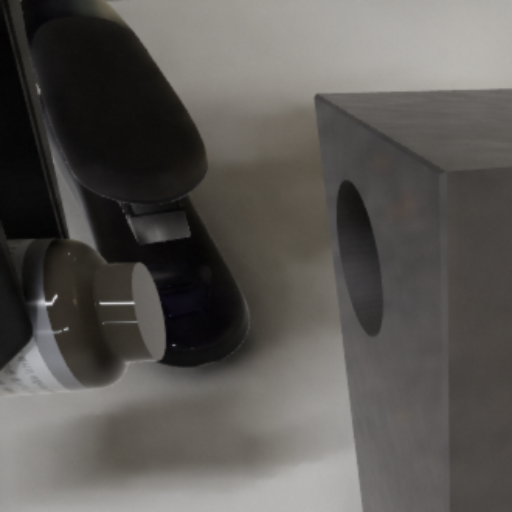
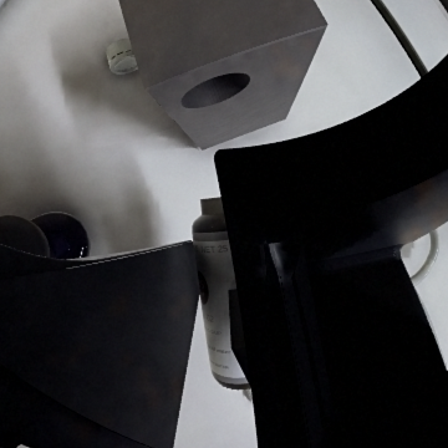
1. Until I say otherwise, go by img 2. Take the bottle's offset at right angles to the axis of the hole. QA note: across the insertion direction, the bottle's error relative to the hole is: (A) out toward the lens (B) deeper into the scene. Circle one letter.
B
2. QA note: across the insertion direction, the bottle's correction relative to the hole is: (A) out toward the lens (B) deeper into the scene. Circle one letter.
A
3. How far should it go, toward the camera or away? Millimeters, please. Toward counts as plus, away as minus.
+8 mm
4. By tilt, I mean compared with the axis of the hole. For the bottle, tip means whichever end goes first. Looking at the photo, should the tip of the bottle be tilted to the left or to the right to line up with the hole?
To the left.
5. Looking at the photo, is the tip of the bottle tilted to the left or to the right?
To the right.
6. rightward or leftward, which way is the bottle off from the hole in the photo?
leftward
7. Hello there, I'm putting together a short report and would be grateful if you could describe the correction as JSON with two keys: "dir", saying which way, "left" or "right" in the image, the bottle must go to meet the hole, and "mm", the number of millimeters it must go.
{"dir": "right", "mm": 10}
